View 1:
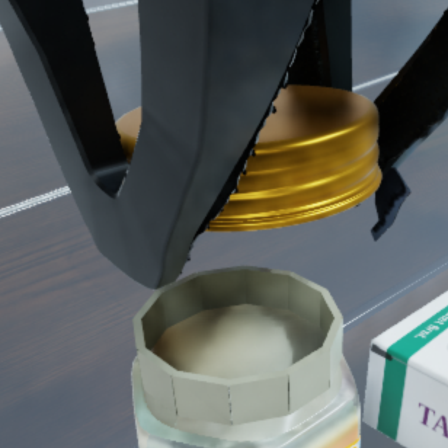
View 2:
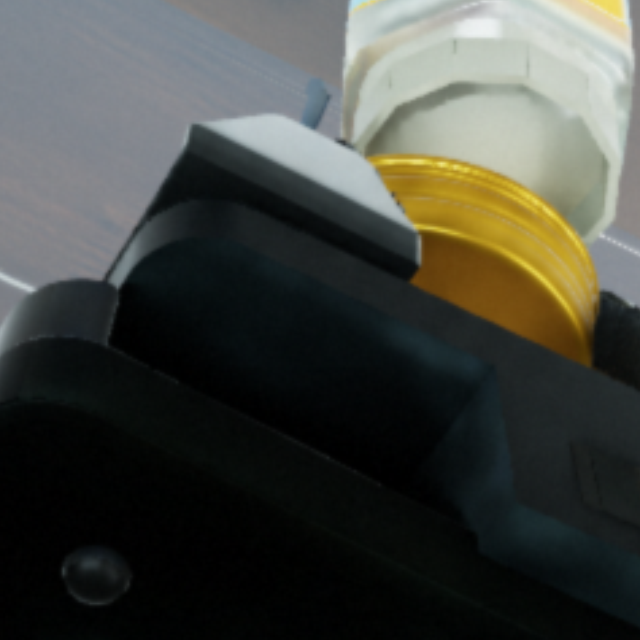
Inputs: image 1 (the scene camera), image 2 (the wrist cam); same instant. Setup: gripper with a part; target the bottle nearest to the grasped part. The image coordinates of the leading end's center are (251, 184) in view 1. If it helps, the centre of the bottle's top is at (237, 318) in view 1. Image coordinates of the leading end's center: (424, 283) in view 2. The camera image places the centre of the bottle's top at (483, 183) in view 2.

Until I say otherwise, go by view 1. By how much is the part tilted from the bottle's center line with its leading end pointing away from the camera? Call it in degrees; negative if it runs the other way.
-6
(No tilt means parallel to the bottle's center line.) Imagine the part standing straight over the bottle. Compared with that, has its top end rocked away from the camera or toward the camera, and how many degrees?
Away from the camera, 6 degrees.
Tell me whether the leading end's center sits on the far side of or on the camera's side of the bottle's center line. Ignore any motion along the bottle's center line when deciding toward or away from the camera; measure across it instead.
Far side
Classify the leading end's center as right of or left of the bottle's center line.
Right
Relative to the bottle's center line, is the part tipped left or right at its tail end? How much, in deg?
2° left
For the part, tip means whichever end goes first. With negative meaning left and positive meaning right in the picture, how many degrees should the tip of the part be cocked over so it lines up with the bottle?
-2°
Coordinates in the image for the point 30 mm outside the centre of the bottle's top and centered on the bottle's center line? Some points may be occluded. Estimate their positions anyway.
(224, 146)
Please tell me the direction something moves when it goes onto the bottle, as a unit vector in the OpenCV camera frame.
[0.01, 0.81, 0.58]
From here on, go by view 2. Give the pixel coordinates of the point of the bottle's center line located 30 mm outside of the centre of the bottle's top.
(482, 347)
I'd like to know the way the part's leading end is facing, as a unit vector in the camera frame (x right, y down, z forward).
[0.15, -0.58, 0.80]
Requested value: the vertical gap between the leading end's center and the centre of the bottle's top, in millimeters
21
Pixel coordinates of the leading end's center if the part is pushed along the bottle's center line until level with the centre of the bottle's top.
(429, 173)
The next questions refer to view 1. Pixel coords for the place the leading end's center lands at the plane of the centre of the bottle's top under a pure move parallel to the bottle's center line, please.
(257, 297)
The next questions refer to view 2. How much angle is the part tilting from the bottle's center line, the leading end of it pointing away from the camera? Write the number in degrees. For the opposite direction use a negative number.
-4
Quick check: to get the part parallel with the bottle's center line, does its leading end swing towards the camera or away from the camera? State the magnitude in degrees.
4° away
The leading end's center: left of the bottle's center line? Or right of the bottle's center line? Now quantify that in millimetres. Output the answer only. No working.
7 mm left
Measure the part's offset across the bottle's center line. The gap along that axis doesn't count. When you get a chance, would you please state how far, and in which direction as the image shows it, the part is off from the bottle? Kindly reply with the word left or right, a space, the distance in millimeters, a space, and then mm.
left 7 mm
